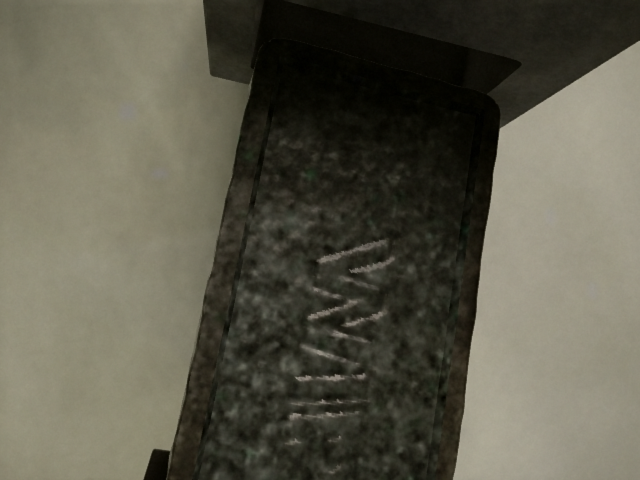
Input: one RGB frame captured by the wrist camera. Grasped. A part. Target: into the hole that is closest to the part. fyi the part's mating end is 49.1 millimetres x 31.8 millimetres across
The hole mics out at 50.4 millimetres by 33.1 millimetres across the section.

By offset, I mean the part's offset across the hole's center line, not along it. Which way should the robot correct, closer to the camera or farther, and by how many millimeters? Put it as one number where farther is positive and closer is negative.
-5.0 mm
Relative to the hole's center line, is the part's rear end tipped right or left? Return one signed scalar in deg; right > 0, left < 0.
0
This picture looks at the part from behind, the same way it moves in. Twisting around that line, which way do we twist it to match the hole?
Counterclockwise.
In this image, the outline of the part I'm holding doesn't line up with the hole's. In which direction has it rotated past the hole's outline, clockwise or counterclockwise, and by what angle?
Clockwise, 3°.
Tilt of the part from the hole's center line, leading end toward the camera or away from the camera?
Away
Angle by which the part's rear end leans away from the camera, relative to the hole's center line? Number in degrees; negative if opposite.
-3
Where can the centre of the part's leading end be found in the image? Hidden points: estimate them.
(365,94)
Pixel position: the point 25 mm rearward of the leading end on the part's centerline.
(346,205)
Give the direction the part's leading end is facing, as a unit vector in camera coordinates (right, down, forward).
[0.17, -0.97, 0.17]
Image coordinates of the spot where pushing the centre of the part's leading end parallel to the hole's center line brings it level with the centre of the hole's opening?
(368,75)
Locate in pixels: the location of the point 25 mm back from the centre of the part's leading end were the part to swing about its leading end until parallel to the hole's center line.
(345,207)
